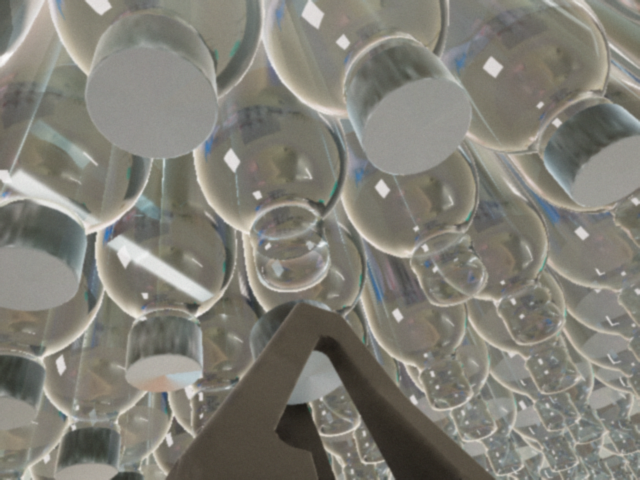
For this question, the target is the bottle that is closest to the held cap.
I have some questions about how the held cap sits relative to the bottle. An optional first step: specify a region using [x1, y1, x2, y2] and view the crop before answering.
[170, 180, 390, 400]
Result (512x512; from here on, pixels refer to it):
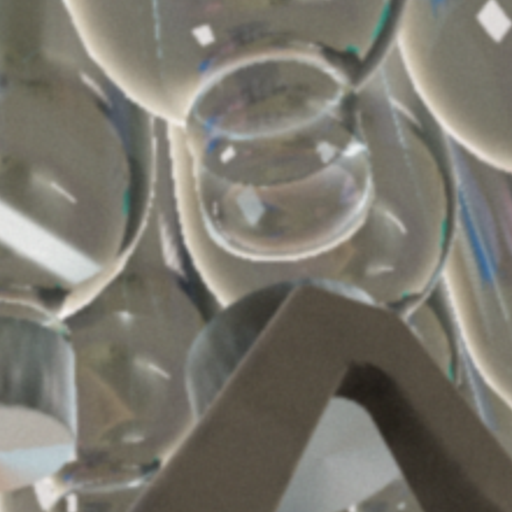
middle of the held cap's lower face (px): x=286, y=353
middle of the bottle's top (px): x=290, y=207
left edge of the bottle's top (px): x=203, y=224
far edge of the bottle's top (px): x=299, y=260
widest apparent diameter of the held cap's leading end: 207 px
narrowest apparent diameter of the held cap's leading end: 131 px
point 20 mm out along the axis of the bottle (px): x=314, y=325
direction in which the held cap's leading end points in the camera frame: [-0.30, -0.60, 0.74]
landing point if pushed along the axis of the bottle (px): x=268, y=253
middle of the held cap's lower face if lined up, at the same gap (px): x=311, y=309
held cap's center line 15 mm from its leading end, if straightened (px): x=305, y=453
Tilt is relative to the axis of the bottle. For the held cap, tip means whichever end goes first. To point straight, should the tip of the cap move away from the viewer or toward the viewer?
toward
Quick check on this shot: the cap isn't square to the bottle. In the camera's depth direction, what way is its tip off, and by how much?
Away from the camera, 7°
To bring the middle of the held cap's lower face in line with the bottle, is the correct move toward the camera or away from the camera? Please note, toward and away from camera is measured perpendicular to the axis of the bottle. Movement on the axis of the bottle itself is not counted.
toward
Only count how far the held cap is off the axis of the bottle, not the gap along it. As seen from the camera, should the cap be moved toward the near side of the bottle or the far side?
near
